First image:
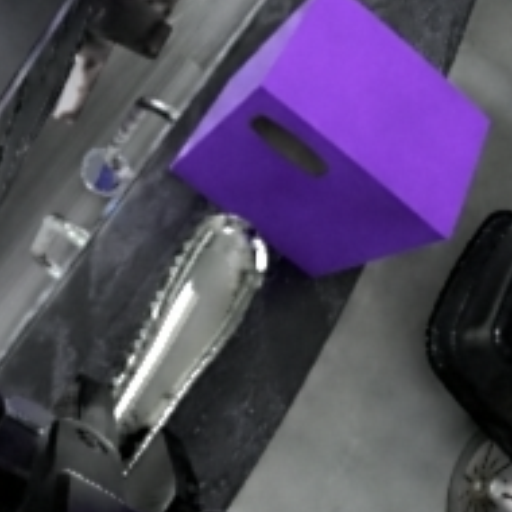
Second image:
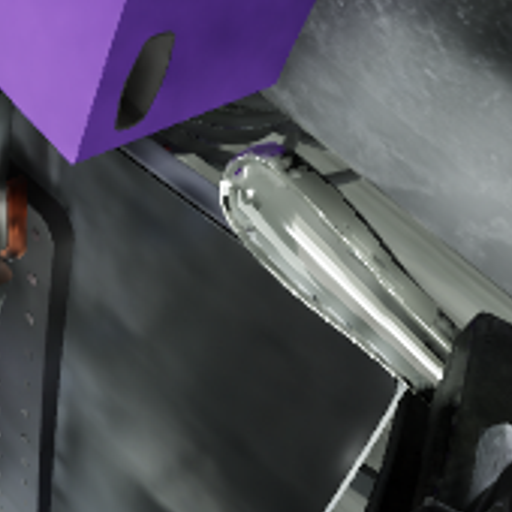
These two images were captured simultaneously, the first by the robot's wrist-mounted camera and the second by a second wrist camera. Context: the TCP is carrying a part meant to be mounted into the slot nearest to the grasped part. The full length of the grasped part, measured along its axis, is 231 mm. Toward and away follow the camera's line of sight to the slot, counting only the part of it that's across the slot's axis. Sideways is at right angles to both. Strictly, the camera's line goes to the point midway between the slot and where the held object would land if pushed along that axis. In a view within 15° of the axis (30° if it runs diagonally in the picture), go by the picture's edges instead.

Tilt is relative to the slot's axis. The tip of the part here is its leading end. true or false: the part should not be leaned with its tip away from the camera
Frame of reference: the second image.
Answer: true
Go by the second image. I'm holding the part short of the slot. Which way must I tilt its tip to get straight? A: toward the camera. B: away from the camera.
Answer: A
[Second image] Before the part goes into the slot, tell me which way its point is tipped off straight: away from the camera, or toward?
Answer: Away
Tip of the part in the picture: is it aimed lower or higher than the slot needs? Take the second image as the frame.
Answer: higher
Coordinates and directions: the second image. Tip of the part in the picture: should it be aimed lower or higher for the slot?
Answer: lower
